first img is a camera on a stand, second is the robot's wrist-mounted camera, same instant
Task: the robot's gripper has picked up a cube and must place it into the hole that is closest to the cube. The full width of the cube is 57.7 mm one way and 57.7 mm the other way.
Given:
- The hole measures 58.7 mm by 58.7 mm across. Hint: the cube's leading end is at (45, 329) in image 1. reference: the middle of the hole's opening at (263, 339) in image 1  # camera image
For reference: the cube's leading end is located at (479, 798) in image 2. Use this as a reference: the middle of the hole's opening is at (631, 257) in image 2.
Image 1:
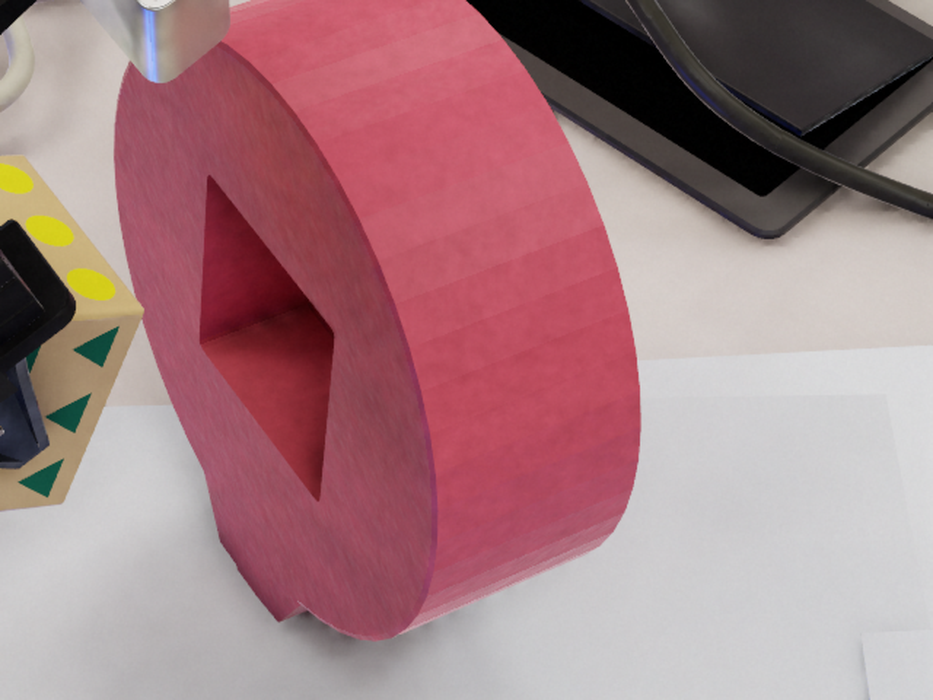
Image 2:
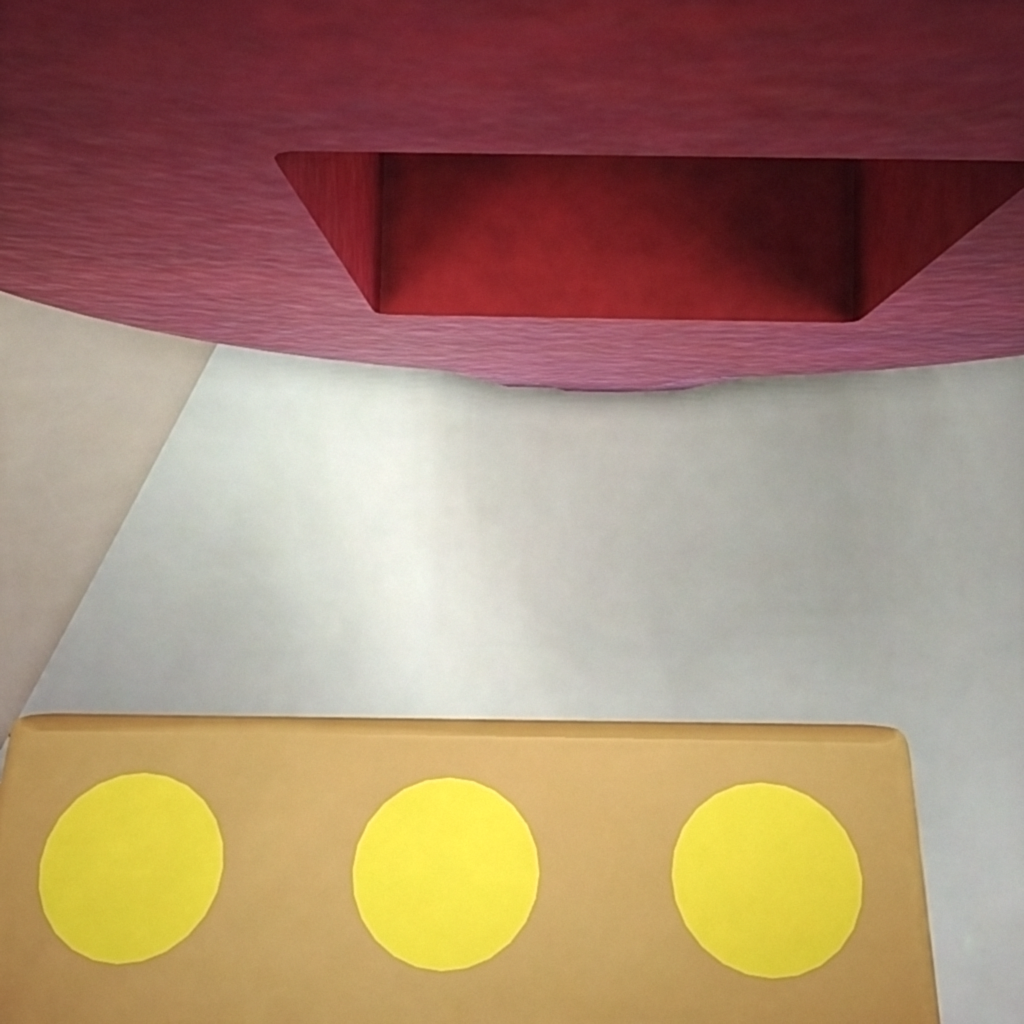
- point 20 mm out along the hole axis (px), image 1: (188, 367)
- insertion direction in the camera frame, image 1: [0.84, -0.33, 0.42]
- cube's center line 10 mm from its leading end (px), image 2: (474, 923)
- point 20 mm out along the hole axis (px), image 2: (627, 459)
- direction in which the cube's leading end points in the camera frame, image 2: [0.02, -0.91, 0.40]
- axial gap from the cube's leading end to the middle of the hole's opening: 5.05 cm
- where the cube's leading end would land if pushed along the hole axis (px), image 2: (493, 209)
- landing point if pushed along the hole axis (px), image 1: (239, 258)

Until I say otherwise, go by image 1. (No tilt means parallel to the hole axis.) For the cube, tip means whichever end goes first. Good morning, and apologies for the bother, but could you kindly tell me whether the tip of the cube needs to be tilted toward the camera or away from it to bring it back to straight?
Toward

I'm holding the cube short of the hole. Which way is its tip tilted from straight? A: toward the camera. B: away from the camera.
B

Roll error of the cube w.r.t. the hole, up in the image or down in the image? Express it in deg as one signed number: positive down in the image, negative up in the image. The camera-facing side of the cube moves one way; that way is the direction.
-1

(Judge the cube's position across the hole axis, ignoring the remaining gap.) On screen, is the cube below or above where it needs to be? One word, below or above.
above

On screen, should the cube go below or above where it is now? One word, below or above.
below

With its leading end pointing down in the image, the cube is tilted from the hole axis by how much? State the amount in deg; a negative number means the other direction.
13

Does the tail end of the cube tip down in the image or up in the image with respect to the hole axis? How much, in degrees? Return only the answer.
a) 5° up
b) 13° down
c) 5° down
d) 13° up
d

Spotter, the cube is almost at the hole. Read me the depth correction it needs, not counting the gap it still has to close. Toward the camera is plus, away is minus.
-3.4 mm

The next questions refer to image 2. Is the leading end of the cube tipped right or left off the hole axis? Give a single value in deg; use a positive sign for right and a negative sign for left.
-1

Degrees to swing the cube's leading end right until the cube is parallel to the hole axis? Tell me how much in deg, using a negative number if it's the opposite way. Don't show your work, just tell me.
1
